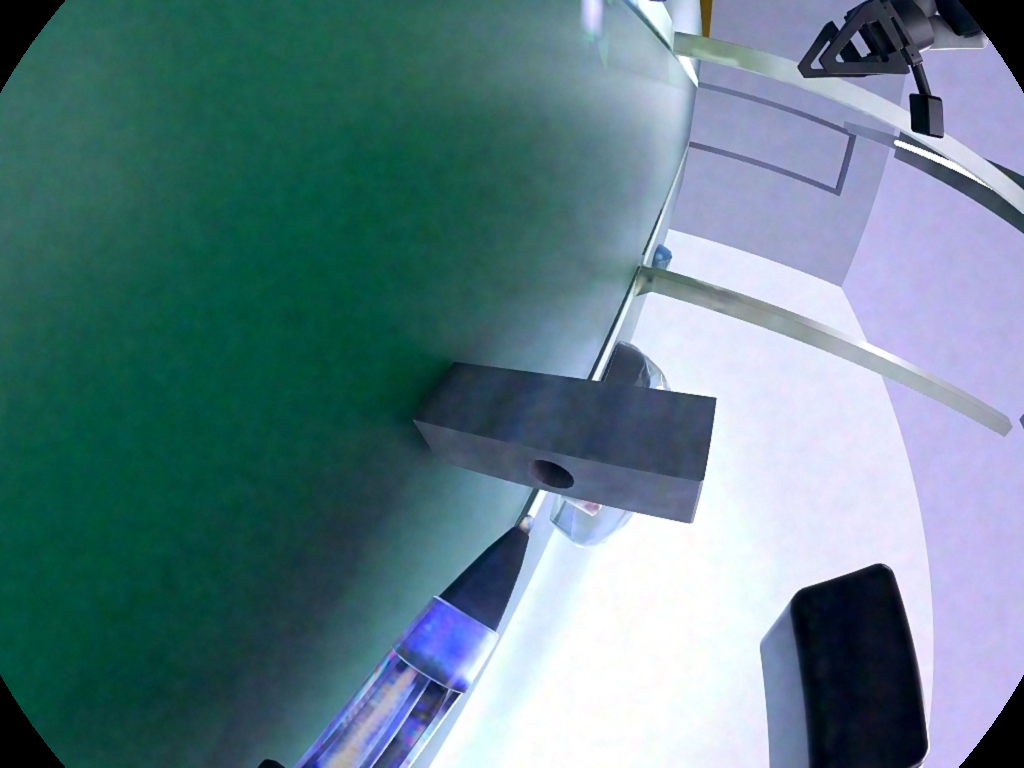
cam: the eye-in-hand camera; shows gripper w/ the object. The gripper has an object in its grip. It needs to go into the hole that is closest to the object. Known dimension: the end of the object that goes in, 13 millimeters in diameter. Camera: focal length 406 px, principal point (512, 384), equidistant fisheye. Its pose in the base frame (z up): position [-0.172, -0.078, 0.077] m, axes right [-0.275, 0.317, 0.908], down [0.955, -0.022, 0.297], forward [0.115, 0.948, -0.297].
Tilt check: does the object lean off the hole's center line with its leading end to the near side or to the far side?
Near side
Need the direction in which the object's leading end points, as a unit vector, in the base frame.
[-0.73, 0.67, 0.11]
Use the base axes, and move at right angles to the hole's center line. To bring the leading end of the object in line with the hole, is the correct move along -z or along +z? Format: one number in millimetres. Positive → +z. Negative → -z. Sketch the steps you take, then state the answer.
Move right ≈ 0.2 mm, along [0.11, 0.11, 0.99]
Move to the far side ≈ -2.6 mm, along [0.70, 0.70, -0.15]
z: 0.2 × 0.99 + -2.6 × -0.15 = 0.6 mm
Answer: 0.6
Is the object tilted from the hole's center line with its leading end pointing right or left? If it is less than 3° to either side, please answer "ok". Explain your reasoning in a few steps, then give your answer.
Leading end at (530, 516)
50 mm back along its center line: (430, 666)
If it were straight, that would be at (447, 677)
The difference has a component of 20.6 px left
At about 4.0 px/mm, that's 20.6 / 4.0 = 5.2 mm
Its rear end leans asin(5.2 / 50) = 6° that way, so its leading end points right
Answer: Right
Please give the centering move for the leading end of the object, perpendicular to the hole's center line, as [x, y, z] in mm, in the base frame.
[-1.8, -1.8, 0.6]
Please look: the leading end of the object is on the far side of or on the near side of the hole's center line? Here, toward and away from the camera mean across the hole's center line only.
Far side
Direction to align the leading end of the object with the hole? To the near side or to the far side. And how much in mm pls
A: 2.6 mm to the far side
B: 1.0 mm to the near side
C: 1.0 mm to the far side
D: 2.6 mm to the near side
D
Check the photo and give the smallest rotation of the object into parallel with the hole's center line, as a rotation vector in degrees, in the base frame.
[-4, -4, -2]
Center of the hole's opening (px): (551, 474)
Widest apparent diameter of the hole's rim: 49 px
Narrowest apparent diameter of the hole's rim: 22 px
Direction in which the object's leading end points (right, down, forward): [0.51, -0.68, 0.52]
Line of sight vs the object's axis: 73°
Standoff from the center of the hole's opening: 13.6 mm
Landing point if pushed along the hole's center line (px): (548, 478)
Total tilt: 7°
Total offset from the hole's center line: 2.7 mm
